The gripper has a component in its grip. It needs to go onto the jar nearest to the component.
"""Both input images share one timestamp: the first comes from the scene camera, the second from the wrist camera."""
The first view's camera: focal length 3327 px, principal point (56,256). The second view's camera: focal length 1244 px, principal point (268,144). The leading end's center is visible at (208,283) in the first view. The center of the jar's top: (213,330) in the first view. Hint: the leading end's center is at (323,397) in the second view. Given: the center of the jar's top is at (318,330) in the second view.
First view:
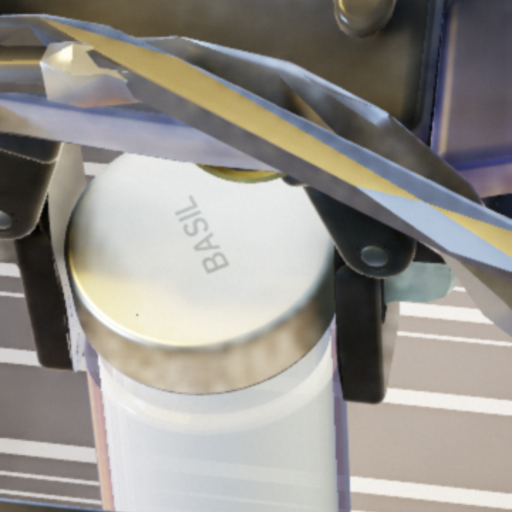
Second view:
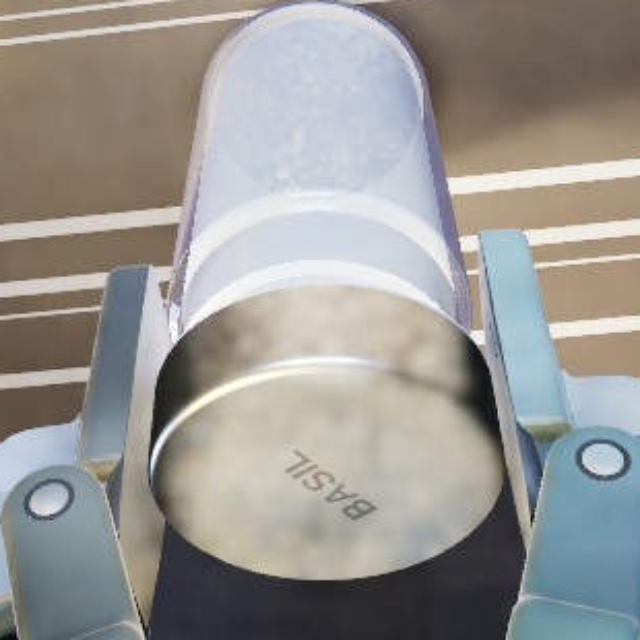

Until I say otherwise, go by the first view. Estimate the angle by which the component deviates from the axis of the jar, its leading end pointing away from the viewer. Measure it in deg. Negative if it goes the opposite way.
11
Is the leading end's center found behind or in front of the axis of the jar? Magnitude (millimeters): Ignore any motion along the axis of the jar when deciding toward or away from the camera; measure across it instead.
In front, 2 mm
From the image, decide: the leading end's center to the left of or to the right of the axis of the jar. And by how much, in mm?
0 mm
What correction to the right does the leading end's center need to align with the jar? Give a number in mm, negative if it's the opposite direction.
0
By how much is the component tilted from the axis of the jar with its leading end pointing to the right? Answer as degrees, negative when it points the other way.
3
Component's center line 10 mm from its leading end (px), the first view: (202,248)
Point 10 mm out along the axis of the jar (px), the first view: (209,287)
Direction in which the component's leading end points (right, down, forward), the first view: [0.14, 0.58, 0.80]
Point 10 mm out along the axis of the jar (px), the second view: (319,374)
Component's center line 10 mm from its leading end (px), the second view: (325,459)
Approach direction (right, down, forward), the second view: [0.02, -0.47, 0.88]
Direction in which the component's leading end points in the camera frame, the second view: [0.01, -0.63, 0.78]
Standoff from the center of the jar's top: 13 mm
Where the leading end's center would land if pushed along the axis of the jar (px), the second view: (321,340)
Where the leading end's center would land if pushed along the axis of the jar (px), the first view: (212,338)
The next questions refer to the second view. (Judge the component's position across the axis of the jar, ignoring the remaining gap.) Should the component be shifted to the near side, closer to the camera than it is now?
Yes
